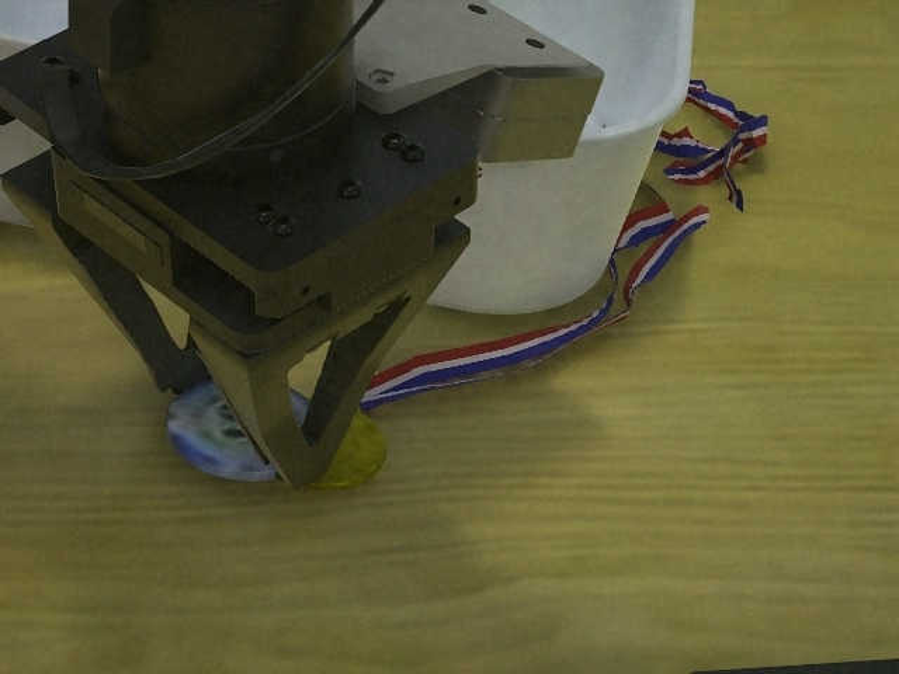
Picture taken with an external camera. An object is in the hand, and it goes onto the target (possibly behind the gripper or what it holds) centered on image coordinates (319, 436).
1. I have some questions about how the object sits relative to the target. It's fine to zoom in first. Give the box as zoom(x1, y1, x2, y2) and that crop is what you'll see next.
zoom(70, 230, 500, 660)
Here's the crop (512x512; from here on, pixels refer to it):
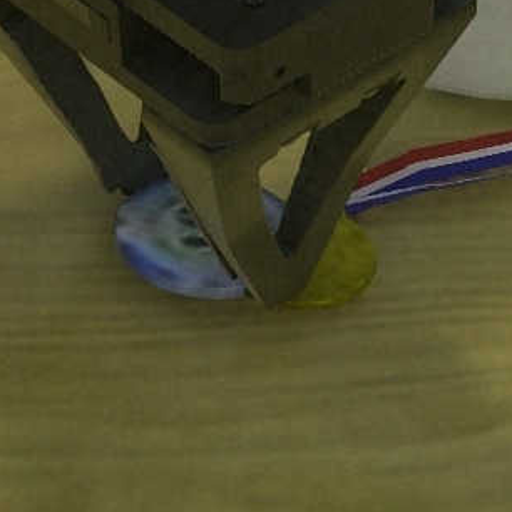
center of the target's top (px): (296, 245)
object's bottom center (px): (208, 241)
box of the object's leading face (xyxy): [113, 185, 301, 300]
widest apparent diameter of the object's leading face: 188 px
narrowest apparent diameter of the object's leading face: 114 px
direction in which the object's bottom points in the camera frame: [-0.13, 0.81, 0.57]
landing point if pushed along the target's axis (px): (207, 246)
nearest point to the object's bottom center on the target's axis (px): (297, 240)
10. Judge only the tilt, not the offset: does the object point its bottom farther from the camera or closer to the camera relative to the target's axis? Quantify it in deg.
0.2° farther
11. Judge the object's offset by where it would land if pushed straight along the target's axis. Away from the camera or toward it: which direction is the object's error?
Toward the camera.
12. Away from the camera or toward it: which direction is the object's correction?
Away from the camera.
